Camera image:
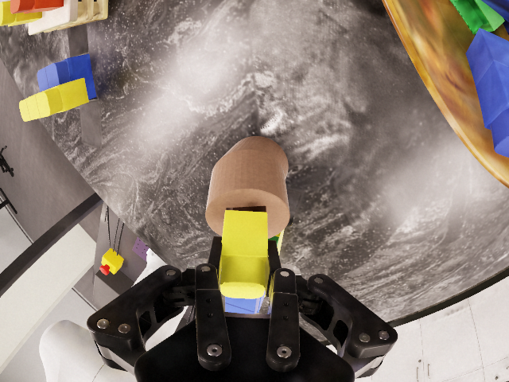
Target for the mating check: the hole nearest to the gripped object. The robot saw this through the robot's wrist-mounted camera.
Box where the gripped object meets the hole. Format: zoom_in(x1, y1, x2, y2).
zoom_in(150, 170, 330, 350)
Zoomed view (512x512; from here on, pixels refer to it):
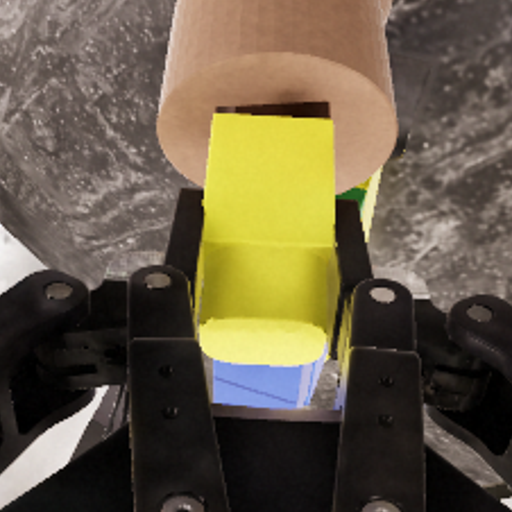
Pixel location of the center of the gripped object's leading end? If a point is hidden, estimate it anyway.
(271, 151)
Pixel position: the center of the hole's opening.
(277, 139)
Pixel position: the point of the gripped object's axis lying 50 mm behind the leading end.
(263, 322)
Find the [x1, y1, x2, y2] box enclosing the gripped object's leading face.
[213, 112, 333, 186]
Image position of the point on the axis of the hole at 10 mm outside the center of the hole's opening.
(277, 167)
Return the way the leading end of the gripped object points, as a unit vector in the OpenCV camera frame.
[0.02, -0.72, 0.70]
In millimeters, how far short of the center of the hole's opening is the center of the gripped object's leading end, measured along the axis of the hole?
12.4 mm
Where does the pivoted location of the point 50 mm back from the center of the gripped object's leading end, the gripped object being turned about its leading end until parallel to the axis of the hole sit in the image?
(269, 321)
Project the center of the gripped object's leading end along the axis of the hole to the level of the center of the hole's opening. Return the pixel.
(271, 116)
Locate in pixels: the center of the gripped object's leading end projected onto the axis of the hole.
(276, 174)
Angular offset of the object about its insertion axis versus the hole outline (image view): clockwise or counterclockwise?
clockwise
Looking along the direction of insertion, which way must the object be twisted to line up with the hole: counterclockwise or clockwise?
counterclockwise
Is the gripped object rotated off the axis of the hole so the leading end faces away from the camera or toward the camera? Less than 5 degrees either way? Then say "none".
none
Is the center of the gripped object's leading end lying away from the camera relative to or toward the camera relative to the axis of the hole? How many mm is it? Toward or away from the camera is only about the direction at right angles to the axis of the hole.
toward, 10.3 mm
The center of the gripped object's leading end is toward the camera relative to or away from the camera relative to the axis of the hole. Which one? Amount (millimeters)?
toward, 10.3 mm
